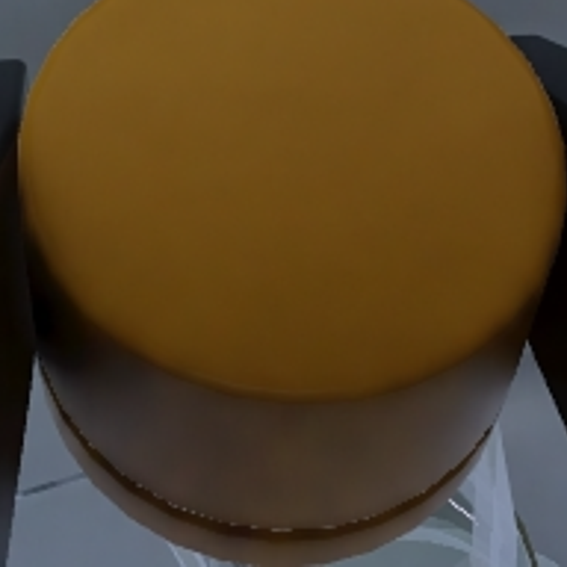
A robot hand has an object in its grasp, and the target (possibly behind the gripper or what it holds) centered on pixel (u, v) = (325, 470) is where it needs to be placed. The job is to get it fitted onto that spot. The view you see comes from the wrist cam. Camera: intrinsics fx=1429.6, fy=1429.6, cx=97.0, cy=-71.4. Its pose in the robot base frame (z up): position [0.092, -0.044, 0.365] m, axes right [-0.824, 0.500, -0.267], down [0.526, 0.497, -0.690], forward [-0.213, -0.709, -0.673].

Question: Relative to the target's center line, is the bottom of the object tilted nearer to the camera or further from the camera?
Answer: further

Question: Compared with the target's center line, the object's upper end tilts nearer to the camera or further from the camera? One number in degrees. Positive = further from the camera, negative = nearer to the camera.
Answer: -7

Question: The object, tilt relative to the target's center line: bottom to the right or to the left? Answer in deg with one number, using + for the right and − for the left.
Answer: -12

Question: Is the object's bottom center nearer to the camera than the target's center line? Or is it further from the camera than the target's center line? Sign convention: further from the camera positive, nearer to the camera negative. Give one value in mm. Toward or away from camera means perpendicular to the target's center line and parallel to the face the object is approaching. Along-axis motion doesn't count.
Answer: 3

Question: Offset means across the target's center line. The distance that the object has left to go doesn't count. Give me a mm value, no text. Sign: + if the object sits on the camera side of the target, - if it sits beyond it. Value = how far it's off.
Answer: -3

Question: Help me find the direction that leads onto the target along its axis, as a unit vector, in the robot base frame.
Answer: [0.00, 0.00, -1.00]

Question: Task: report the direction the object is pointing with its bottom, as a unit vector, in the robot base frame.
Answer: [0.16, -0.17, -0.97]

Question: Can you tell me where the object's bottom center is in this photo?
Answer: (267, 333)

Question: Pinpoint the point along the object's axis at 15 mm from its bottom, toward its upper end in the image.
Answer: (279, 228)

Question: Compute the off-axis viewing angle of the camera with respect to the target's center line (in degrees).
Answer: 25°

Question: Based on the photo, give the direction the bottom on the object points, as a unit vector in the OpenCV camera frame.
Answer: [0.04, 0.67, 0.74]

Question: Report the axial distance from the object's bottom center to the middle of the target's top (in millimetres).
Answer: 17 mm

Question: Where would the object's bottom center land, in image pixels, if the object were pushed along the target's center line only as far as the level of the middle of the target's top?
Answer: (307, 439)

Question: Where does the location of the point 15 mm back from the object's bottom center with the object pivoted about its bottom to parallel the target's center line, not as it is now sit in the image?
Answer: (225, 220)
